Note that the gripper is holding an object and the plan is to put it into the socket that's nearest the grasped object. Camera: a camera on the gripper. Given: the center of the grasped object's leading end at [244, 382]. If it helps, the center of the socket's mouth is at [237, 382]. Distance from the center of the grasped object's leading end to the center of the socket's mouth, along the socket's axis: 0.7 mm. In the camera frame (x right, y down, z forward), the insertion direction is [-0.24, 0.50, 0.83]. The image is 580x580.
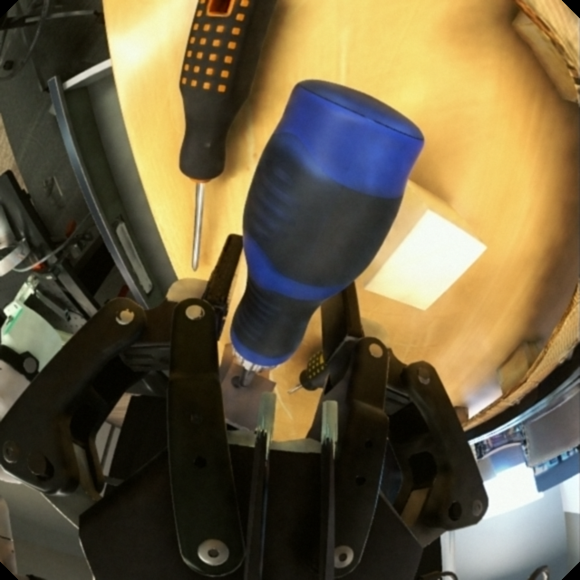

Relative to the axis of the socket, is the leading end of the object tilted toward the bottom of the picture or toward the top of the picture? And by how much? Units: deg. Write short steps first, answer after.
Leading end at [244, 382]
50 mm back along its center line: [256, 354]
If it were straight, that would be at [251, 364]
The difference has a component of 10.4 px toward the top of the picture
At about 1.71 px/mm, that's 10.4 / 1.71 = 6.1 mm
Its back end leans asin(6.1 / 50) = 7° that way, so its leading end points toward the bottom of the picture
Answer: Down, 7 deg

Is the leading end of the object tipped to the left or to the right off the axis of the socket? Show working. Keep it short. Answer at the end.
Leading end at [244, 382]
50 mm back along its center line: [256, 354]
If it were straight, that would be at [251, 364]
The difference has a component of 4.1 px to the right
At about 1.79 px/mm, that's 4.1 / 1.79 = 2.3 mm
Its back end leans asin(2.3 / 50) = 3° that way, so its leading end points to the left
Answer: Left
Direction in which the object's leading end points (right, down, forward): [-0.28, 0.60, 0.75]
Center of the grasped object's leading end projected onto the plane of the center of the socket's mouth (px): [244, 382]
